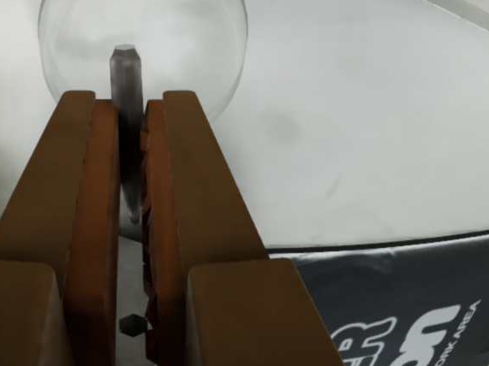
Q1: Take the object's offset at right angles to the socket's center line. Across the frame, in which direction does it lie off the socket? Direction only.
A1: right
